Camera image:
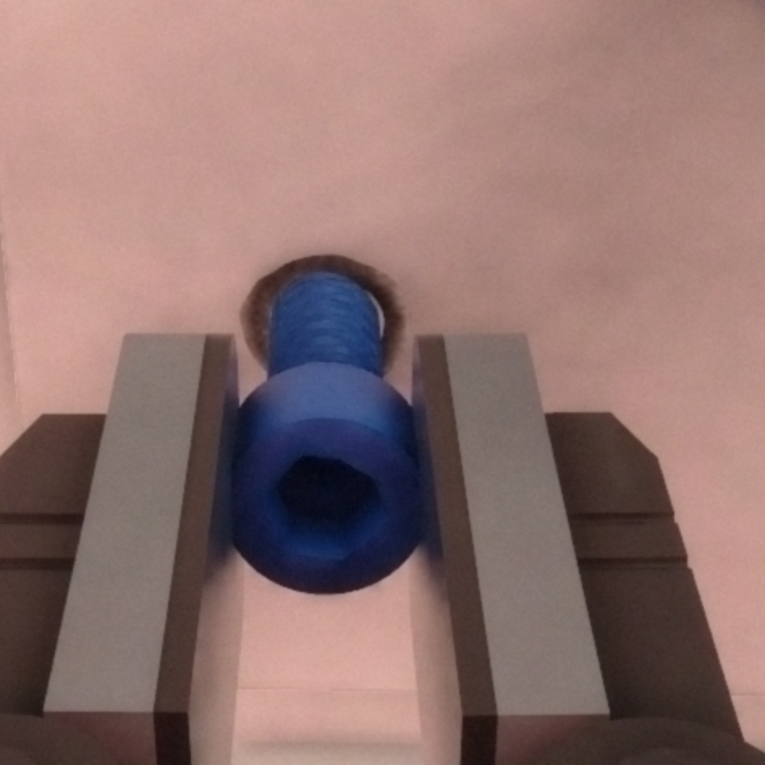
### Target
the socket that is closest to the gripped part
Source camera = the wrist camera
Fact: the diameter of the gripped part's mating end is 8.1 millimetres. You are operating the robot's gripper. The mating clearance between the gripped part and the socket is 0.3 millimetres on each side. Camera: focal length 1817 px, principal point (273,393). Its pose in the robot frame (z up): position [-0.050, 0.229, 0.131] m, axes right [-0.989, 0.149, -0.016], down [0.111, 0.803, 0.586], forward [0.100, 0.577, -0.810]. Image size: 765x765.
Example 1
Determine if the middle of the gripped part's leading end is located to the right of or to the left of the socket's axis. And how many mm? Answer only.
left, 0.1 mm

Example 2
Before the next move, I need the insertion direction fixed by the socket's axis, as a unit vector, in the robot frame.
[0.00, 0.00, -1.00]

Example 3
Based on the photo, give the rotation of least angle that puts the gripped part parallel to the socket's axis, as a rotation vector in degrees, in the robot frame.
[-10, 1, 0]

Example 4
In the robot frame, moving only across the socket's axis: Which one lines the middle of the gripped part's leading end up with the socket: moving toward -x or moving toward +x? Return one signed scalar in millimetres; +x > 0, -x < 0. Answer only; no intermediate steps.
0.1

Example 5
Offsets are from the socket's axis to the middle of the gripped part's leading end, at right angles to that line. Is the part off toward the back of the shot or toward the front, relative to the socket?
Toward the front

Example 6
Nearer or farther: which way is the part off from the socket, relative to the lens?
Nearer

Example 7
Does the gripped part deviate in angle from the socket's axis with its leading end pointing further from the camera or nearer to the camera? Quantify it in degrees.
further, 10°

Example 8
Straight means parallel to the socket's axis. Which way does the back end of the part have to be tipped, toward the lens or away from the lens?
Away from the lens

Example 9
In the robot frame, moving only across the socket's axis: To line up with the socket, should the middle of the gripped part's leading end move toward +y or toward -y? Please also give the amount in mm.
+y, 2.0 mm

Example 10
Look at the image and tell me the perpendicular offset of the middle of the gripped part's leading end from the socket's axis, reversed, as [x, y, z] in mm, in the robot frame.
[0.1, 2.0, 0.0]

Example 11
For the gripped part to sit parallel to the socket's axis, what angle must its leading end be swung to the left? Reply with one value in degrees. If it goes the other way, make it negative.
0

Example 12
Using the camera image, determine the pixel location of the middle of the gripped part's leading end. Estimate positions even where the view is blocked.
(324,322)

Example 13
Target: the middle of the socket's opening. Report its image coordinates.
(326,325)

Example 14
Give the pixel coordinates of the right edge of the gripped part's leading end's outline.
(379,321)

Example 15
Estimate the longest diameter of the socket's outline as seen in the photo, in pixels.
115 px

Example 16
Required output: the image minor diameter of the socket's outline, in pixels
96 px

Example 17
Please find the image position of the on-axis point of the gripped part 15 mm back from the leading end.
(325,413)

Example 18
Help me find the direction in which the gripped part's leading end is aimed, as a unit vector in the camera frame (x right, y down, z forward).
[0.02, -0.44, 0.90]

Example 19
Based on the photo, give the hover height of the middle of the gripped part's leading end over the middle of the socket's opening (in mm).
2.6 mm

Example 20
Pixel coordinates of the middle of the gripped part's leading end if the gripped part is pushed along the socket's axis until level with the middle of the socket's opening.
(324,303)
